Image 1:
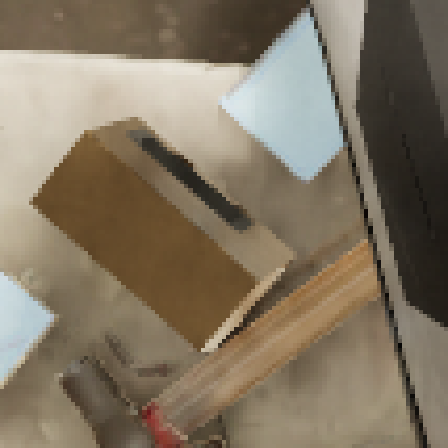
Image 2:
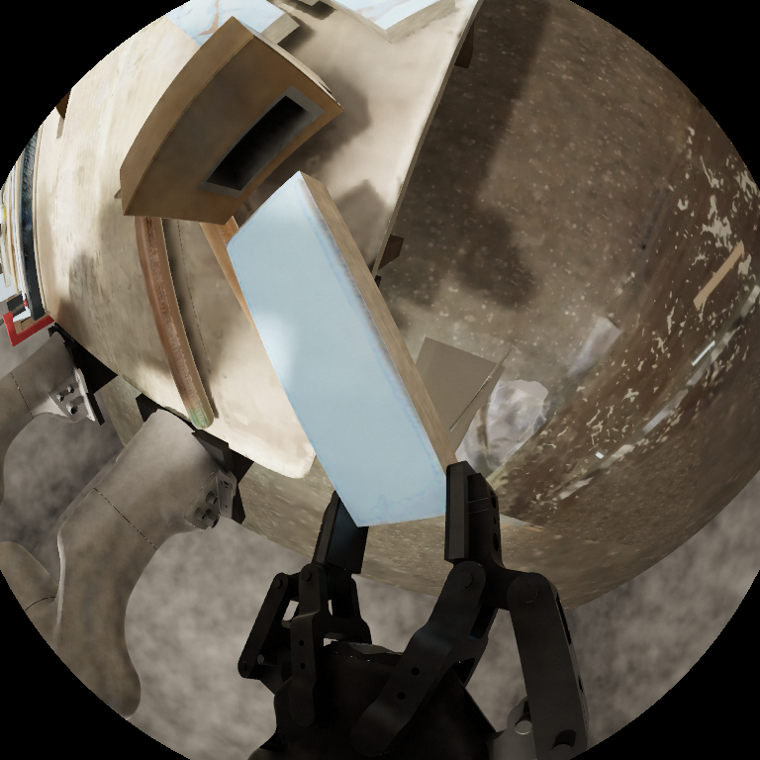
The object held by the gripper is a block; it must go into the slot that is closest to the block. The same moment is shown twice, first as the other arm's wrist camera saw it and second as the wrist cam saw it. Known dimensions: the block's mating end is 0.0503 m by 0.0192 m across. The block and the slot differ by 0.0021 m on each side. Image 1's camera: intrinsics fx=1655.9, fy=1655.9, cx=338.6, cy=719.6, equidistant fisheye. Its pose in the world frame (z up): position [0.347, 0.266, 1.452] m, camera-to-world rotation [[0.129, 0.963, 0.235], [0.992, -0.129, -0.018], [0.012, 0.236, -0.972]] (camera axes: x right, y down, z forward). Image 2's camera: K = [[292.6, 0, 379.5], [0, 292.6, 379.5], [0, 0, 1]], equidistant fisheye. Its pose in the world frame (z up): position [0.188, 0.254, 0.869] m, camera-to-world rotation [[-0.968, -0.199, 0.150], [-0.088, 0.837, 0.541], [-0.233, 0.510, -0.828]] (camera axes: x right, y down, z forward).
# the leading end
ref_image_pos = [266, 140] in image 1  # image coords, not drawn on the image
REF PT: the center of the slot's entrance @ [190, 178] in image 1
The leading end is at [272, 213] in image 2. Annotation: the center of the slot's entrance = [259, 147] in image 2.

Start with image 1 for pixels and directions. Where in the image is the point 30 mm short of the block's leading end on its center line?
[314, 90]
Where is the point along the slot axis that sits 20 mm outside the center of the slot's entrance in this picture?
[219, 143]
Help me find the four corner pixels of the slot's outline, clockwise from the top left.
[134, 140], [151, 134], [245, 216], [231, 224]
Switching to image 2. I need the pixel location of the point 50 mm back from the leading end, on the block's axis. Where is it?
[313, 306]
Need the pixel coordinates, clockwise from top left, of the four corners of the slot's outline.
[285, 95], [316, 117], [240, 190], [205, 181]
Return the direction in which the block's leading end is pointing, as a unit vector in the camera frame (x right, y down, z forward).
[-0.43, -0.90, -0.06]
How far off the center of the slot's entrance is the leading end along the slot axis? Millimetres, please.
32.4 mm
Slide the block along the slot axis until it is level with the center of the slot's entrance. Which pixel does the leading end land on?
[251, 170]
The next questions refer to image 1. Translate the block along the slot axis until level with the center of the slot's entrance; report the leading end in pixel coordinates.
[218, 197]
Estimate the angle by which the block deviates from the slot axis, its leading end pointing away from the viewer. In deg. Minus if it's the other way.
1
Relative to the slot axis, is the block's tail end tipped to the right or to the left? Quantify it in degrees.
Right, 3 degrees
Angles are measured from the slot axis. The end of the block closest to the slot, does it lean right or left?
It leans left.
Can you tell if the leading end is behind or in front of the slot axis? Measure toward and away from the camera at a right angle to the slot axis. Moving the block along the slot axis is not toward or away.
Behind
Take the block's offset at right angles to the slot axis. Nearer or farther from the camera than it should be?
farther
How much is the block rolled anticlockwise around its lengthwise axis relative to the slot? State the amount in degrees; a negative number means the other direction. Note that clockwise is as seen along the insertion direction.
1
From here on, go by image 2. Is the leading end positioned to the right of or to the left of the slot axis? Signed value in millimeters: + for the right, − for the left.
-8.5
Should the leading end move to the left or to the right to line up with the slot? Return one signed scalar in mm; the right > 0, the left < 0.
8.5
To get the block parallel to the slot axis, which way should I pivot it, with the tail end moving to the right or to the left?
Right
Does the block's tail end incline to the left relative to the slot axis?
Yes
